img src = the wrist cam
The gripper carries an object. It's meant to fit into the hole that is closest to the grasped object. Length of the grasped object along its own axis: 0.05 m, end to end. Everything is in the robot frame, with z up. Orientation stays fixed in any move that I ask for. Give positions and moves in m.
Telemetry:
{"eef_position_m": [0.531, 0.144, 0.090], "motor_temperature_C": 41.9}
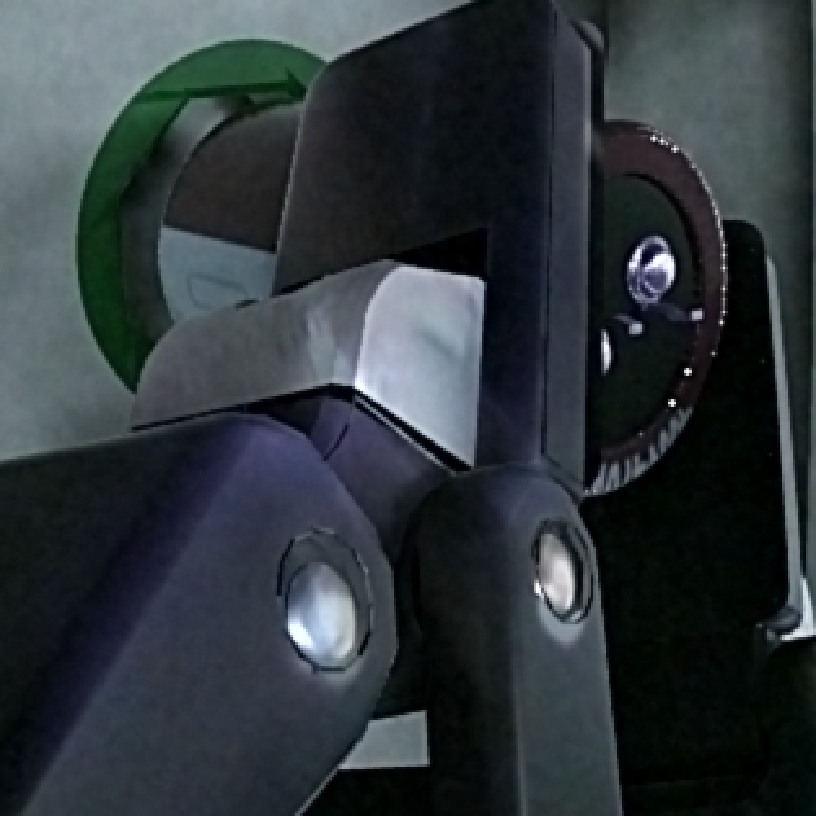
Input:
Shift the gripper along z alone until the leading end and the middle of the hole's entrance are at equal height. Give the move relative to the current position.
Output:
[0.000, 0.000, -0.007]

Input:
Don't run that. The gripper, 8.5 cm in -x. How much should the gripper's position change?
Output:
[-0.085, 0.000, 0.000]
